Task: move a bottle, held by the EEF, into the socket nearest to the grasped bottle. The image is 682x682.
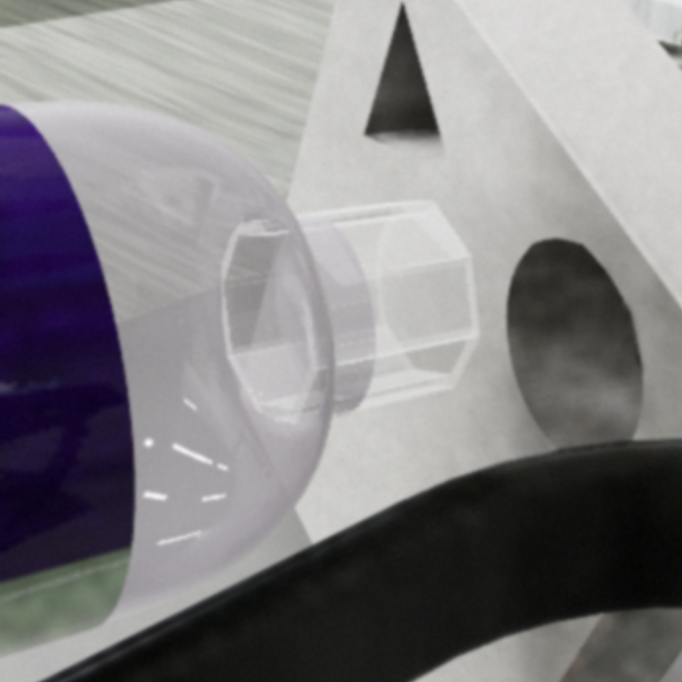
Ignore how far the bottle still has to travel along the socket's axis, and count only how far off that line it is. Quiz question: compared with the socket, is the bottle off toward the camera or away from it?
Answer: Away from it
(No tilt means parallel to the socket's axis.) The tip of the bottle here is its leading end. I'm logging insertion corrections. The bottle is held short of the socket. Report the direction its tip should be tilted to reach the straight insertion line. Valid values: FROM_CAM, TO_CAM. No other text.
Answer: TO_CAM
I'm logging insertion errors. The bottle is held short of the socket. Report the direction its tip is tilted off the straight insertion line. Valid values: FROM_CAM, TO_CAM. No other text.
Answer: FROM_CAM
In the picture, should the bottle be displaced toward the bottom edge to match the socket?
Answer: Yes
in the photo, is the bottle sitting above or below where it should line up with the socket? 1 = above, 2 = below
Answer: 1
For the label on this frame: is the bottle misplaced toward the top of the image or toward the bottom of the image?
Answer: Top
